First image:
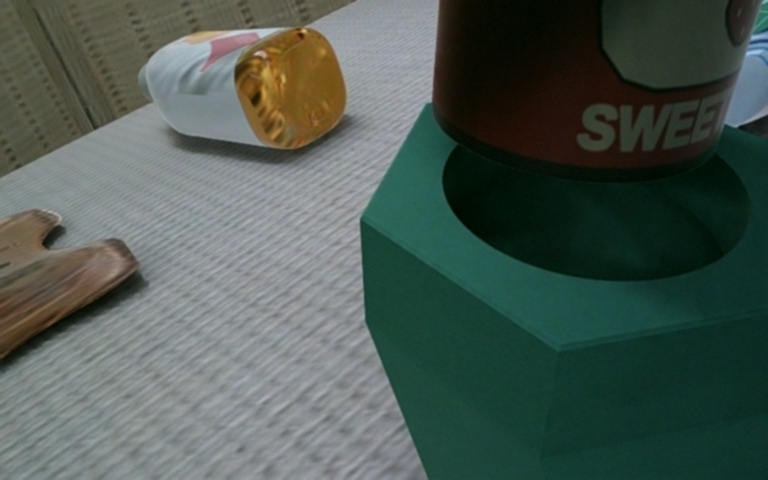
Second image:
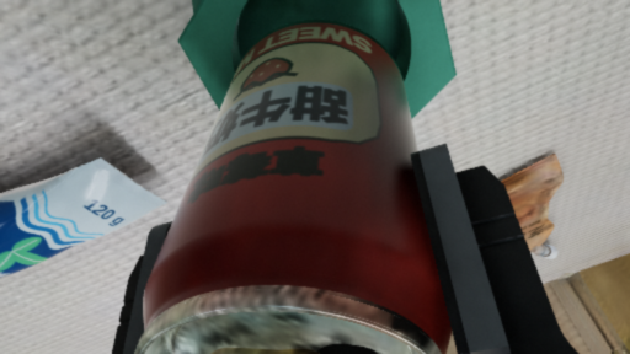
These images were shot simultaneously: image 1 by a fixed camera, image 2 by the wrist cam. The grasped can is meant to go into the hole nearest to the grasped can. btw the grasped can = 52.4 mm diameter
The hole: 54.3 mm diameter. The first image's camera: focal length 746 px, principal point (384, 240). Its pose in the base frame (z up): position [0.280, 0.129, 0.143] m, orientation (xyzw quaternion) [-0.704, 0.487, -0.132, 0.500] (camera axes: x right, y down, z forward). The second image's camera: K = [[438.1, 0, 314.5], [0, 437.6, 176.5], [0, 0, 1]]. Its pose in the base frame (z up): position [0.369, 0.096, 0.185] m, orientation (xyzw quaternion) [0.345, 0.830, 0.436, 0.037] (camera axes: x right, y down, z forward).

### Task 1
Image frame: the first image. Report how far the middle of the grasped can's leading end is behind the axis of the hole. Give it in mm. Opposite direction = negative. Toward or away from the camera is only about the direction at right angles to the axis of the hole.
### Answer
10.0

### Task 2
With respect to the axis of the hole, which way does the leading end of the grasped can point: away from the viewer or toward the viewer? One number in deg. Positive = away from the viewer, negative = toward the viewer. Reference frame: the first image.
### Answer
-6

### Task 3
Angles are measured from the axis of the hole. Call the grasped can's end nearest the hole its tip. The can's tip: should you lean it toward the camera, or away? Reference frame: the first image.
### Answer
away

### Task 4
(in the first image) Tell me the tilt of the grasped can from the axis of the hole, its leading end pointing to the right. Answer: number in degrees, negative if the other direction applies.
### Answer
-2

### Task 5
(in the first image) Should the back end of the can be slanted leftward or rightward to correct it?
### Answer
It should be slanted leftward.
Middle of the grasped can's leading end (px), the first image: (569, 118)
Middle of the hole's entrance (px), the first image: (591, 182)
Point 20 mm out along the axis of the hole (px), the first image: (609, 82)
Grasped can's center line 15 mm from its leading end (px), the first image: (584, 40)
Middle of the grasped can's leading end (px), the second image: (318, 103)
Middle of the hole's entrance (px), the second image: (322, 59)
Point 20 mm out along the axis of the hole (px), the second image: (325, 86)
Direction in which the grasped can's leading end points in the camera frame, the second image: [0.06, -0.64, 0.76]
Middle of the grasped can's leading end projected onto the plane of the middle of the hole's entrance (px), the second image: (317, 93)
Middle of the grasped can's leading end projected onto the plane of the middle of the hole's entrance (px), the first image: (565, 150)

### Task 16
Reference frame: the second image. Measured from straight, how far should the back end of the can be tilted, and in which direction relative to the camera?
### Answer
3°, toward the camera

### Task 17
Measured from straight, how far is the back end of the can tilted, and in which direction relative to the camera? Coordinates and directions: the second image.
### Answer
3°, away from the camera

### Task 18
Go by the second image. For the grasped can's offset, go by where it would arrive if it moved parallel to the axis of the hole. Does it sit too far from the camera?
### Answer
Yes.

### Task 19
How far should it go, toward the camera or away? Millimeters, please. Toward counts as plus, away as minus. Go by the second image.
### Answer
+11.2 mm
